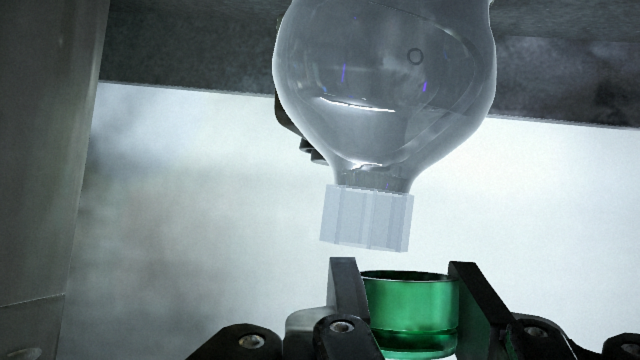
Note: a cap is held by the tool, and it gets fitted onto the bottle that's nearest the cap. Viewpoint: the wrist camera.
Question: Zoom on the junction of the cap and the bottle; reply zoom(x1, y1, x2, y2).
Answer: zoom(230, 10, 580, 360)
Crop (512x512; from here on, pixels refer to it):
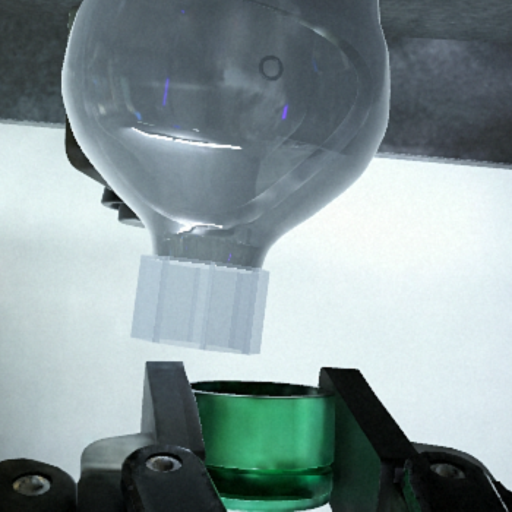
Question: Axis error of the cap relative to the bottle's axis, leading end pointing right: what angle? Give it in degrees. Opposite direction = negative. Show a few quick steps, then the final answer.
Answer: Leading end at (254, 387)
10 mm back along its center line: (253, 441)
If it were straight, that would be at (247, 440)
The difference has a component of 5.6 px right
At about 5.36 px/mm, that's 5.6 / 5.36 = 1.0 mm
Its rear end leans asin(1.0 / 10) = 6° that way, so its leading end points left
So: -6
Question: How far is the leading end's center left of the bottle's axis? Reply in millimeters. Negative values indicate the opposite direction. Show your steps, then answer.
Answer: Leading end at (254, 387), bottle at (195, 345)
Gap along the axis ≈ 6.2 mm
Pushed straight on, it lands at (258, 355)
Its miss has a component of 63.6 px right
Scale that way ≈ 5.25 px/mm
Offset = 63.6 / 5.25 = 12.1 mm
So: -12.1
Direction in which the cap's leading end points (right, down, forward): [0.03, -1.00, 0.06]
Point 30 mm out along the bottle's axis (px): (175, 501)
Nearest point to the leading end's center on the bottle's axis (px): (191, 377)
